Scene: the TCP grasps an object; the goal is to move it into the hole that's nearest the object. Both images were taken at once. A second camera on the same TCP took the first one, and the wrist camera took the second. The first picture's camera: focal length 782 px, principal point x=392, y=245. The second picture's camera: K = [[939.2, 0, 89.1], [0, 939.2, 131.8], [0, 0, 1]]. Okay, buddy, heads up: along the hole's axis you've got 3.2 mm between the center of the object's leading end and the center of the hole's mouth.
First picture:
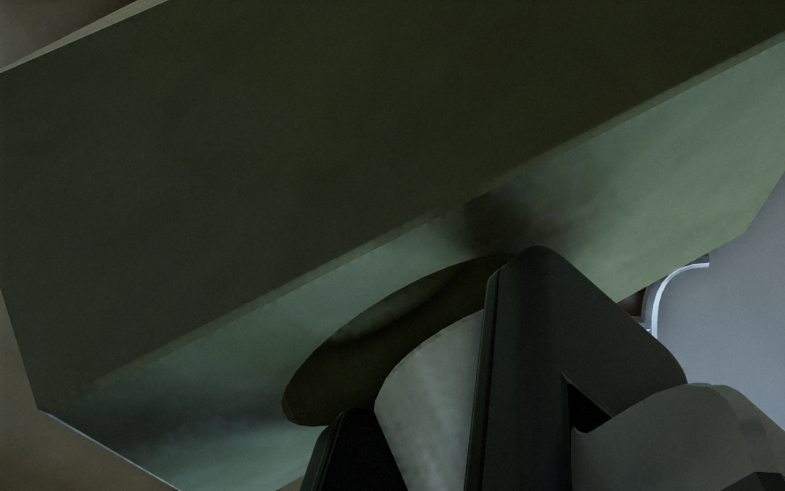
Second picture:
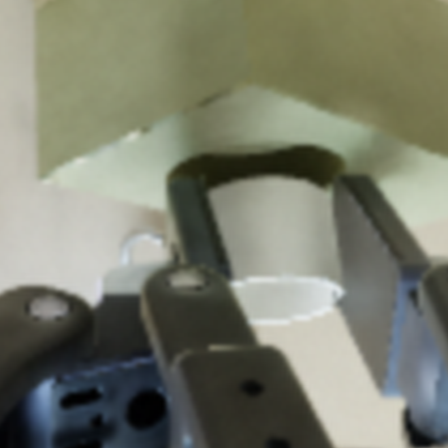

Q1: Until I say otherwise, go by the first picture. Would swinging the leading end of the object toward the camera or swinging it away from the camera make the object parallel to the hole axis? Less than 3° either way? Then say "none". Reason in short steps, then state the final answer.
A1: Leading end at x=476, y=359
10 mm back along its center line: x=517, y=438
If it were straight, that would be at x=523, y=436
The difference has a component of 1.4 px toward the camera
At about 1.7 px/mm, that's 1.4 / 1.7 = 0.8 mm
Its rear end leans asin(0.8 / 10) = 5° that way, so its leading end points away from the camera
Answer: Toward
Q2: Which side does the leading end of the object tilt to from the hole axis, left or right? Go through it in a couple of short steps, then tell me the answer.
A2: Leading end at x=476, y=359
10 mm back along its center line: x=517, y=438
If it were straight, that would be at x=523, y=436
The difference has a component of 6.1 px left
At about 9.29 px/mm, that's 6.1 / 9.29 = 0.7 mm
Its rear end leans asin(0.7 / 10) = 4° that way, so its leading end points right
Answer: Right
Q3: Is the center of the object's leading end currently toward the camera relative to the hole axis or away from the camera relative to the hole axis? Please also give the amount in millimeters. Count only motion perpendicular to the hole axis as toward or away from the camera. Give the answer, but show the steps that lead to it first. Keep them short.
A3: The first picture: leading end at x=476, y=359, hole at x=416, y=346
The second picture: leading end at x=258, y=205, hole at x=254, y=175
Let g be the gap along the axis, d the offset away from the first picture's camera, and s the offset to the right in the first picture
s ≈ 5.0 mm
In the first picture it looks 4.7 mm out along the axis: 0.94 g + 0.33 d - 0.01 s = 4.7
In the second picture it looks 0.2 mm across the axis (right is positive): -0.67 d + 0.74 s = 0.2
Solving: g = 3.2 mm, d = 5.2 mm
Answer: Away, 5.2 mm
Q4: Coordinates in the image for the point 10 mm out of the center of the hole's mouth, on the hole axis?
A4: x=462, y=425
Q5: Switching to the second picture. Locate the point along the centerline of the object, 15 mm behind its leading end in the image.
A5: x=267, y=282
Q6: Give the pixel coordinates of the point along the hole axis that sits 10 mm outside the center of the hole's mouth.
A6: x=260, y=229
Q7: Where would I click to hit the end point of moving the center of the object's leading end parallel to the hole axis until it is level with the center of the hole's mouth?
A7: x=256, y=188
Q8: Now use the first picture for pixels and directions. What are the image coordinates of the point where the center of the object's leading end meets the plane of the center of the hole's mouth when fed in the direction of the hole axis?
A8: x=461, y=336
